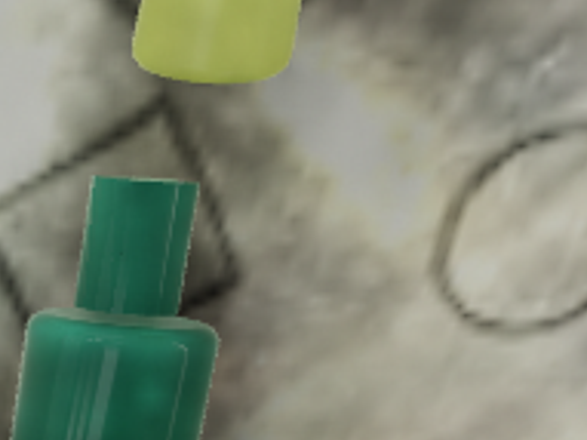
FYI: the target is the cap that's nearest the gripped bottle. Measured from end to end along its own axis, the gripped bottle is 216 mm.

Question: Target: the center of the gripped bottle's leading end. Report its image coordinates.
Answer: (145, 179)

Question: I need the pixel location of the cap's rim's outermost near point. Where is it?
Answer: (206, 82)

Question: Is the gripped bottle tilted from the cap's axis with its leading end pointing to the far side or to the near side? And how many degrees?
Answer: 16 deg to the far side

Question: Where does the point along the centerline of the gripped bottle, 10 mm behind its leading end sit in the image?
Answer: (125, 307)

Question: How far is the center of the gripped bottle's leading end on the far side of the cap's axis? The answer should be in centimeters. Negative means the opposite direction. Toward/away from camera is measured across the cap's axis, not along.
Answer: 0.02

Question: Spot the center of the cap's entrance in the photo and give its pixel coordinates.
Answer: (208, 65)

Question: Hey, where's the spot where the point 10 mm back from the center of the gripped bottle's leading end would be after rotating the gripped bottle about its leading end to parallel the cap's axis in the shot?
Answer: (125, 299)

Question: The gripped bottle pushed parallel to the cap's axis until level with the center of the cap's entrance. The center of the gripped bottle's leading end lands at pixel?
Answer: (165, 61)

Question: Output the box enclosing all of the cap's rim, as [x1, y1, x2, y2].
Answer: [144, 48, 273, 82]

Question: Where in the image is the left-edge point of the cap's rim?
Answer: (143, 60)
